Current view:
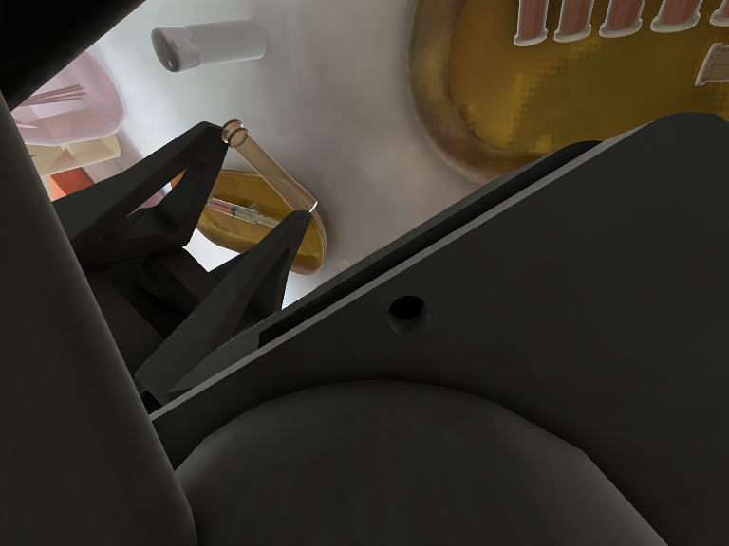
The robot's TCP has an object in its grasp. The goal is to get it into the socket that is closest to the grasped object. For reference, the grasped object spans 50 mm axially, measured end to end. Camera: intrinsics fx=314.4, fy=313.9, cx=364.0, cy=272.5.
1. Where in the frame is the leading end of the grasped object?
[341, 260]
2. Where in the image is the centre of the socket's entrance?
[308, 209]
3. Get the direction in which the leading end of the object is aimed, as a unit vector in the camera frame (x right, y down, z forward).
[-0.52, -0.85, -0.09]
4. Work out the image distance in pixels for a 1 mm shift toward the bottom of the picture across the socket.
2.6
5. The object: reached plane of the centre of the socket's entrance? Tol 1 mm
no
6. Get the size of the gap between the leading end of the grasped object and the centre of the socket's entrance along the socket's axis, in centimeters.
2.20
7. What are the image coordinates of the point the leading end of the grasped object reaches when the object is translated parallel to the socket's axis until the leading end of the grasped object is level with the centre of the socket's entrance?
[302, 224]
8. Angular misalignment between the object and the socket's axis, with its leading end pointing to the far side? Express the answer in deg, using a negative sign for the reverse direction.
-4
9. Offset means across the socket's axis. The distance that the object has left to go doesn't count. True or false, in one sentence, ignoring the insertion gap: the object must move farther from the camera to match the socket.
False, it must not move farther from the camera.
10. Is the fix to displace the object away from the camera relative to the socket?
No
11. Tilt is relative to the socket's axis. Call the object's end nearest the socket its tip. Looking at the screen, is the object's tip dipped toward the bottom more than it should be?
No
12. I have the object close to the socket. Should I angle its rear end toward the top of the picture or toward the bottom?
Top
